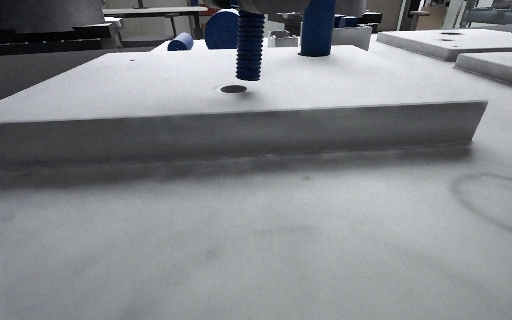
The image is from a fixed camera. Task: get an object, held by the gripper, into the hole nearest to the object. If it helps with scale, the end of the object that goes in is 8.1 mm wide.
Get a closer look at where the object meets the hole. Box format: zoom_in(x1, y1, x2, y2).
zoom_in(180, 0, 320, 140)
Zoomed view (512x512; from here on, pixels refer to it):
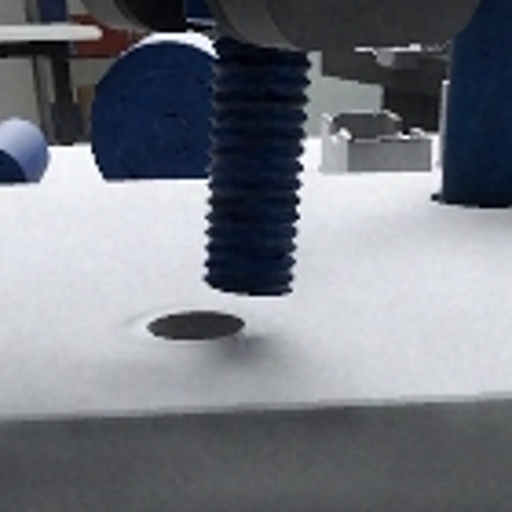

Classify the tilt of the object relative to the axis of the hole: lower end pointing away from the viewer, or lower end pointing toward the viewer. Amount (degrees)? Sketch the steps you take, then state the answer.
Lower end at [247, 287]
10 mm back along its center line: [255, 165]
If it were straight, that would be at [243, 165]
The difference has a component of 0.9 px away from the viewer
At about 1.86 px/mm, that's 0.9 / 1.86 = 0.5 mm
Its top leans asin(0.5 / 10) = 3° that way, so its lower end points toward the viewer
So: toward, 3°

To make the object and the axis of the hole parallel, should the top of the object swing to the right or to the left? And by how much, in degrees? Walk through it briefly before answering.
Lower end at [247, 287]
10 mm back along its center line: [255, 165]
If it were straight, that would be at [243, 165]
The difference has a component of 12.3 px to the right
At about 11.94 px/mm, that's 12.3 / 11.94 = 1.0 mm
Its top leans asin(1.0 / 10) = 6° that way, so its lower end points to the left
So: left, 6°

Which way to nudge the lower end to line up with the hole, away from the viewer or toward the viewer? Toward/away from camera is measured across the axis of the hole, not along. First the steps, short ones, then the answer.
Lower end at [247, 287], hole at [195, 324]
Gap along the axis ≈ 4.1 mm
Pushed straight in, it lands at [249, 332]
Its miss has a component of 10.5 px toward the viewer
Scale that way ≈ 3.19 px/mm
Offset = 10.5 / 3.19 = 3.3 mm
So: away

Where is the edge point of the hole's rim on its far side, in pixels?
[195, 310]

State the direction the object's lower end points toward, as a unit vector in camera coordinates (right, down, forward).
[-0.08, 0.88, 0.47]
